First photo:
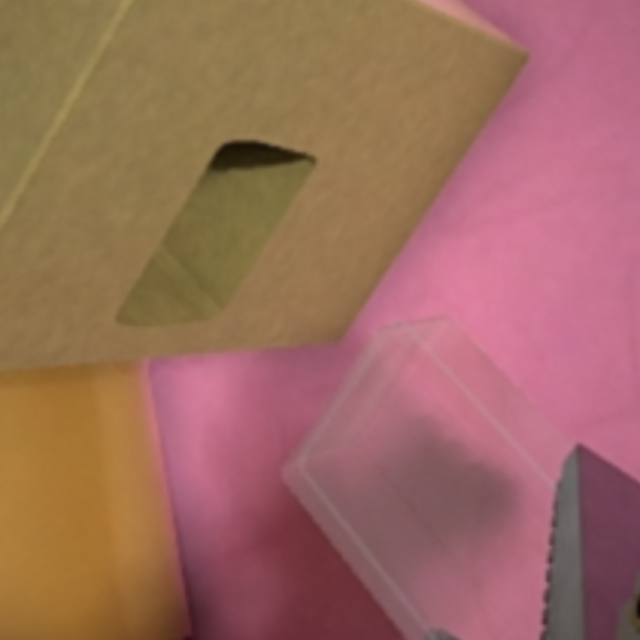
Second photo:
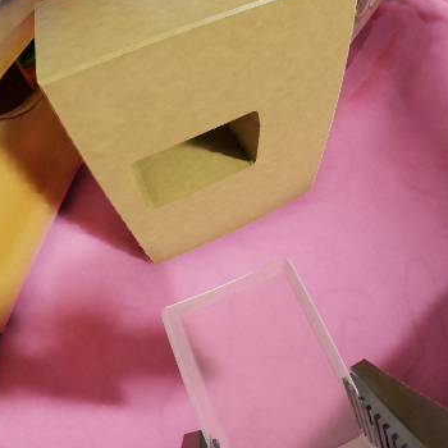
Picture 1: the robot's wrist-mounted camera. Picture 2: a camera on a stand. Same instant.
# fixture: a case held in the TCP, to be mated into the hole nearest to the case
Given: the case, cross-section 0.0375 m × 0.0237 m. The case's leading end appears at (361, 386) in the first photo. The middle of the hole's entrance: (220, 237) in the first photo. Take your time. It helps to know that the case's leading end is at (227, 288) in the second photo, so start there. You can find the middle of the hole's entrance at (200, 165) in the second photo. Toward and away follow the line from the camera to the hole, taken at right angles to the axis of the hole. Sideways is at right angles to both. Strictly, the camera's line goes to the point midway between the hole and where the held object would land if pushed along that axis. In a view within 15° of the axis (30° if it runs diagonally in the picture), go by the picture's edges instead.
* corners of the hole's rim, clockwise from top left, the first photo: (225, 136), (322, 154), (215, 322), (107, 327)
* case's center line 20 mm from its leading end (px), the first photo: (431, 467)
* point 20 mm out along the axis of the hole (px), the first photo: (286, 306)
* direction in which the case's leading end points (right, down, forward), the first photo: [-0.66, -0.61, 0.44]
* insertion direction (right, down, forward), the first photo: [-0.69, -0.56, 0.45]
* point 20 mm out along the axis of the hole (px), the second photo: (230, 219)
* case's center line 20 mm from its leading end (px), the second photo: (253, 349)
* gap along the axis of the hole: 33.8 mm
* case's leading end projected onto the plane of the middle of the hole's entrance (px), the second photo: (183, 199)
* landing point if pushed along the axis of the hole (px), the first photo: (251, 271)
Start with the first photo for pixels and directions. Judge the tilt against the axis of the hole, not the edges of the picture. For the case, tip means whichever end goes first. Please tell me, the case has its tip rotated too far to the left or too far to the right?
Too far to the right.
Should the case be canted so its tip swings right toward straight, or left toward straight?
Left
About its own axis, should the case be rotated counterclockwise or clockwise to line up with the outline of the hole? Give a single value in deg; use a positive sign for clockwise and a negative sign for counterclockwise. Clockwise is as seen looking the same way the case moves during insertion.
6
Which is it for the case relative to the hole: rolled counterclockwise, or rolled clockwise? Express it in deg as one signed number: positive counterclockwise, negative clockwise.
6
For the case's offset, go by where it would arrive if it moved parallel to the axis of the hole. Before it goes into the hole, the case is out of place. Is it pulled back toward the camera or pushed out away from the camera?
Pushed out
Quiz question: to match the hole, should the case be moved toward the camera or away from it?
Toward it
